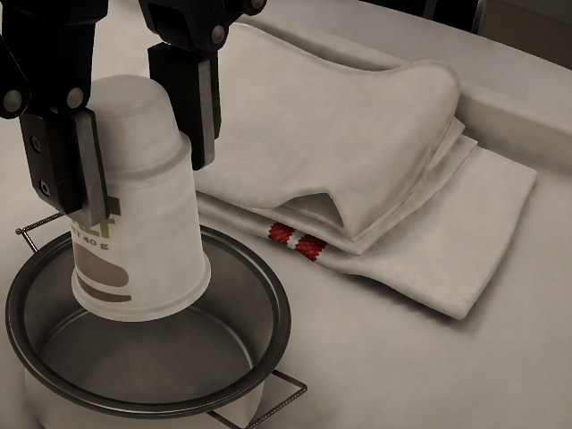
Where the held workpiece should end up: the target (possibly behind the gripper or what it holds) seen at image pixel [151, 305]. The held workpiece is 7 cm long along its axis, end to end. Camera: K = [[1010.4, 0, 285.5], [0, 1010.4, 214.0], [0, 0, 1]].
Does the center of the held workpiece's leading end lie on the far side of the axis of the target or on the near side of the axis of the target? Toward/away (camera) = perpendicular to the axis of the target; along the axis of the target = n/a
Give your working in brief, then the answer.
Bottom at (142, 278), target at (151, 305)
Gap along the axis ≈ 20.3 mm
Pushed straight in, it lands at (139, 321)
Its miss has a component of 17.0 px to the near side
Scale that way ≈ 2.02 px/mm
Offset = 17.0 / 2.02 = 8.4 mm
=> Near side
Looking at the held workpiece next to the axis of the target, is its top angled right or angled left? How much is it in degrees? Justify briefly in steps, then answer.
Bottom at (142, 278)
50 mm back along its center line: (125, 147)
If it were straight, that would be at (150, 155)
The difference has a component of 25.4 px left
At about 3.33 px/mm, that's 25.4 / 3.33 = 7.6 mm
Its top leans asin(7.6 / 50) = 9° that way, so its bottom points right
=> Left, 9 degrees
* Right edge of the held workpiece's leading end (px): (210, 274)
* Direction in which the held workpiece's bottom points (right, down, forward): [0.02, 0.83, 0.56]
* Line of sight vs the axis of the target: 46 degrees
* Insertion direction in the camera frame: [-0.14, 0.78, 0.61]
